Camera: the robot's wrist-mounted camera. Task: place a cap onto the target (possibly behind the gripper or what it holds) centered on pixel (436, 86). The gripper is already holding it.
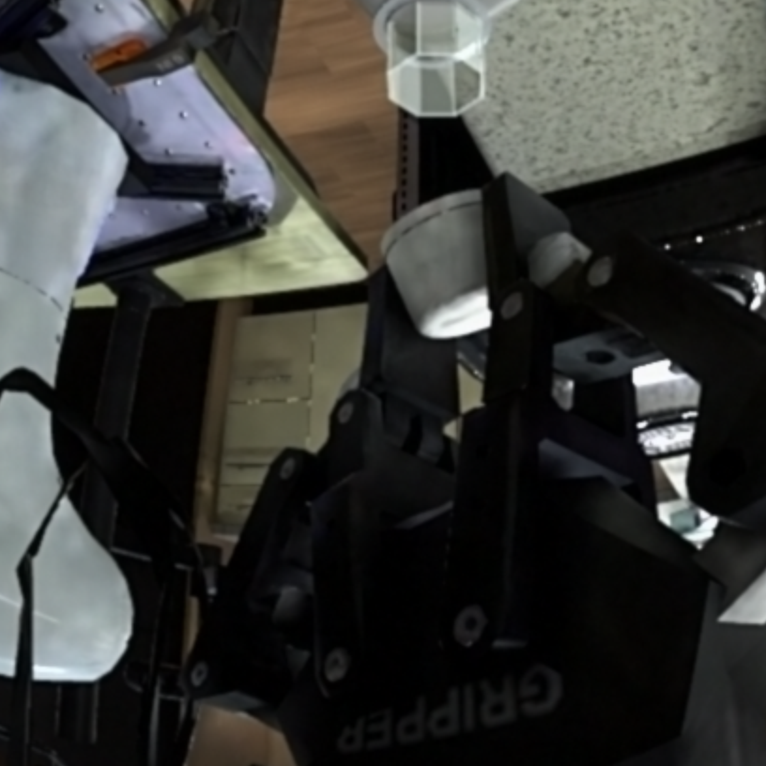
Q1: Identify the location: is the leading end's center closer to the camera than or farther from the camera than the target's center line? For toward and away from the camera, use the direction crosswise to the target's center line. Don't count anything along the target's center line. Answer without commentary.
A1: farther

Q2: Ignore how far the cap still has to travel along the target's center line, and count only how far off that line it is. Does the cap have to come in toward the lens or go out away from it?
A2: in

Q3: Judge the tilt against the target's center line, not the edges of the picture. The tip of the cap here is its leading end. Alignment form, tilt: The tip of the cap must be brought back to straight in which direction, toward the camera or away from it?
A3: The tip must be brought back 4° away from the camera.

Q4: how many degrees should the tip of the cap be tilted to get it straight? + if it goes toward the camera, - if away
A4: -4°

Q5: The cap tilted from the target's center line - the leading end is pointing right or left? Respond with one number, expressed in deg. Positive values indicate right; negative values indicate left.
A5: -20

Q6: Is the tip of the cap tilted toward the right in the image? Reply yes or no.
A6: no
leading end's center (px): (444, 225)
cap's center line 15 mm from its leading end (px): (470, 280)
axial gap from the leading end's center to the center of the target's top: 37.1 mm
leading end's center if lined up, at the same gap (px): (439, 210)
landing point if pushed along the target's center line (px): (440, 102)
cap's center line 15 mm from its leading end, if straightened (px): (446, 282)
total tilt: 21°
